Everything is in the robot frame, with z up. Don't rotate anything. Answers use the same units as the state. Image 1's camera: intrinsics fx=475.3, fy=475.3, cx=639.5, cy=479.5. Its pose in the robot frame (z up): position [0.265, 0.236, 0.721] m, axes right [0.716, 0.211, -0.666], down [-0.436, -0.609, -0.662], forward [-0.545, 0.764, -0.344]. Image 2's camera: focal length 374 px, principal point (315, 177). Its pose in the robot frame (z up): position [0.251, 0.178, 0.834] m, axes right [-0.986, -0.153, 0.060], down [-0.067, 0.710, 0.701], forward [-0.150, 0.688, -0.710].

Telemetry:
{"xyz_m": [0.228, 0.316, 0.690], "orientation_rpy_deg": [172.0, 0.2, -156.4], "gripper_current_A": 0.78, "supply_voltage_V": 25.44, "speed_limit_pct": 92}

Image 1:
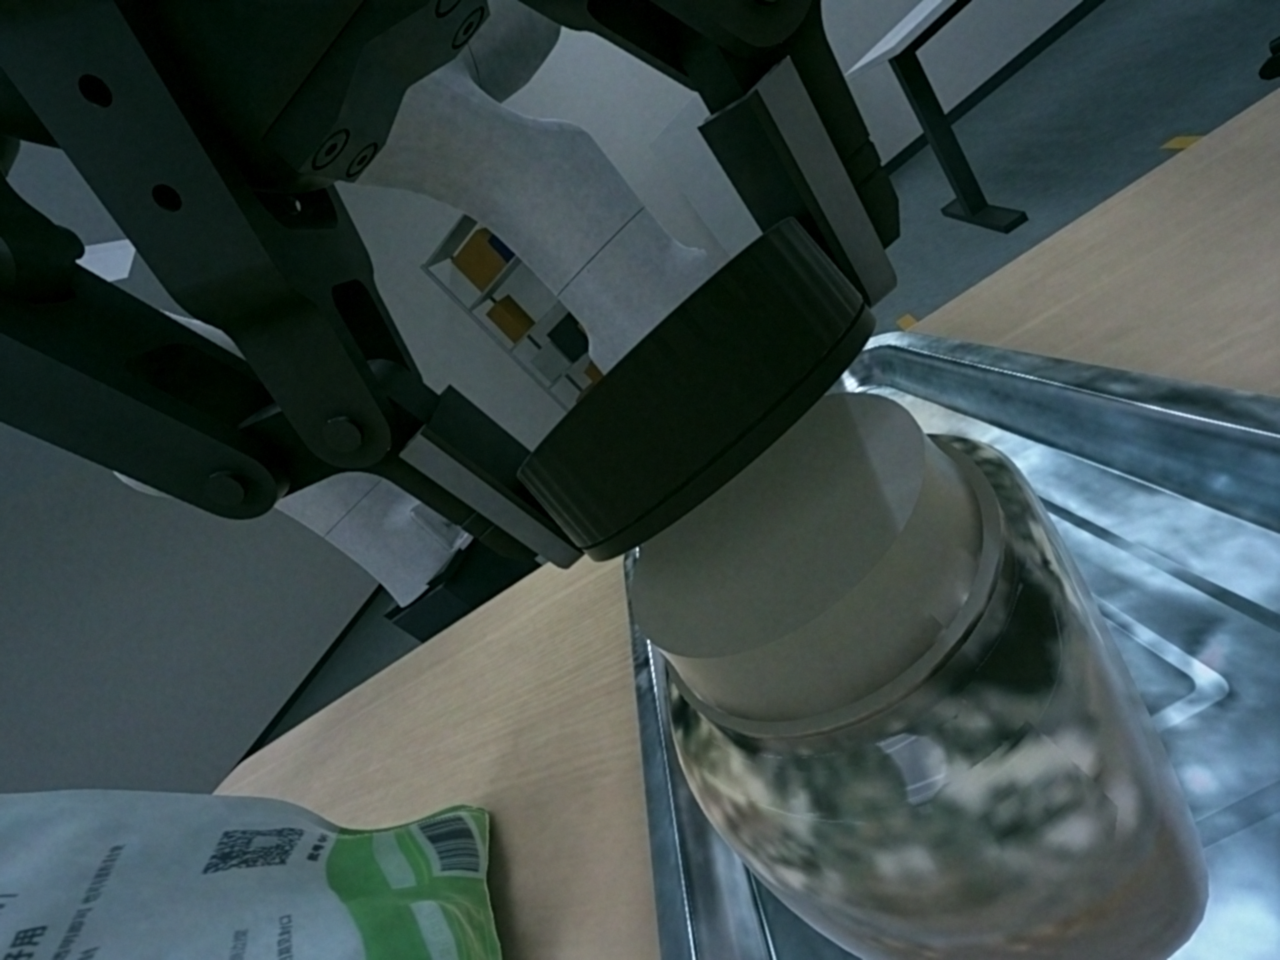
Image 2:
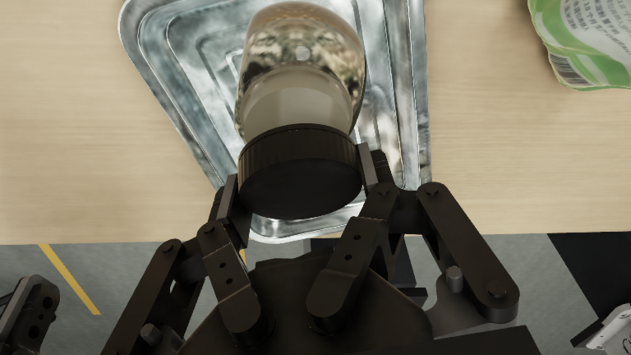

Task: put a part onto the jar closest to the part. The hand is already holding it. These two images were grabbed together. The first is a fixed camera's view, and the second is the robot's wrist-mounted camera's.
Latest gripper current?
0.78 A
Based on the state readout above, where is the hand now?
[0.228, 0.316, 0.690]
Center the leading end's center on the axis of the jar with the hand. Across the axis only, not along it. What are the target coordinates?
[0.230, 0.304, 0.690]
